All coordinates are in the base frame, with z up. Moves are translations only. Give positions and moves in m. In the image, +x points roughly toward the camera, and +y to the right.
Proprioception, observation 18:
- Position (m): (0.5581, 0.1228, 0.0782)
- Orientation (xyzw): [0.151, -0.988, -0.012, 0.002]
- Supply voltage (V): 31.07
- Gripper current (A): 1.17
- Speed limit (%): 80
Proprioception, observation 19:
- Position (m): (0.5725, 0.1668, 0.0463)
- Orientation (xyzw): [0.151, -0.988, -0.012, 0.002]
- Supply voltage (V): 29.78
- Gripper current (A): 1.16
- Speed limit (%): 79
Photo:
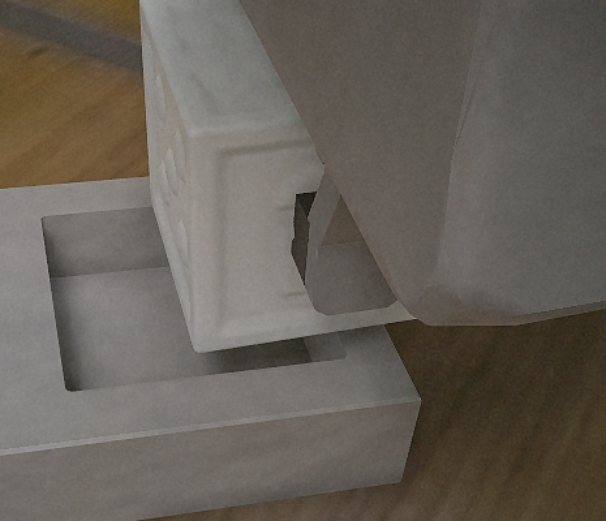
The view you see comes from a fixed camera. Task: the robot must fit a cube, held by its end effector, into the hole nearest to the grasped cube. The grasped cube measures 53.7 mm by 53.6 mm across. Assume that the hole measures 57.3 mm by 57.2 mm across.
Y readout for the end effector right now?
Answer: 0.1668

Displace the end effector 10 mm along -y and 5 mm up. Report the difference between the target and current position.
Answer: (0.0000, -0.0100, 0.0050)

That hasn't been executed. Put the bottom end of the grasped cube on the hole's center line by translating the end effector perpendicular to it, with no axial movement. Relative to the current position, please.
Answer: (0.0101, -0.0225, 0.0000)

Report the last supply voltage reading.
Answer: 29.78 V
